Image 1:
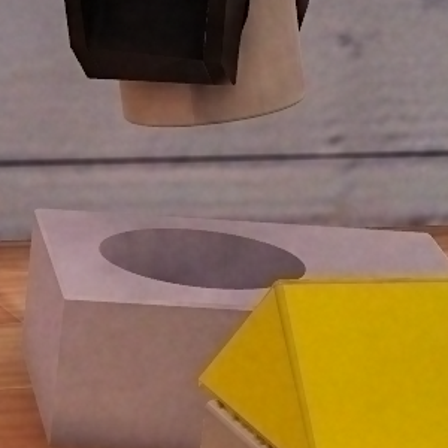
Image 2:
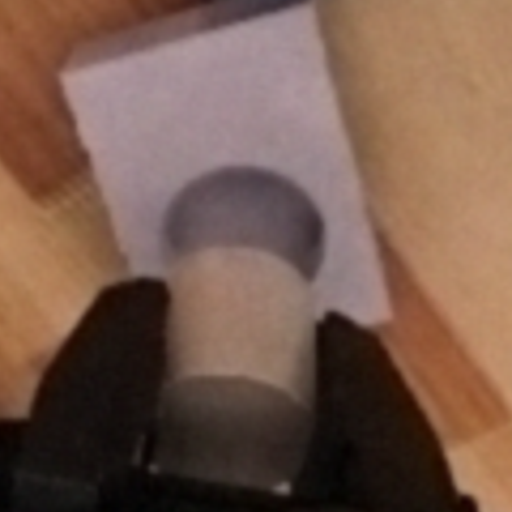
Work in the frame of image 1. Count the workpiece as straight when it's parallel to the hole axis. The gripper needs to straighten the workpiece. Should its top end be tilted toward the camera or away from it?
toward
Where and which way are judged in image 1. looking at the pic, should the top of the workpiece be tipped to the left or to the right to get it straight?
right
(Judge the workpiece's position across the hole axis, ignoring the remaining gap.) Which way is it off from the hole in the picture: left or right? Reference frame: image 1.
Left
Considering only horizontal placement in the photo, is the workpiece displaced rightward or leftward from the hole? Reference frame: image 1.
It's displaced leftward.
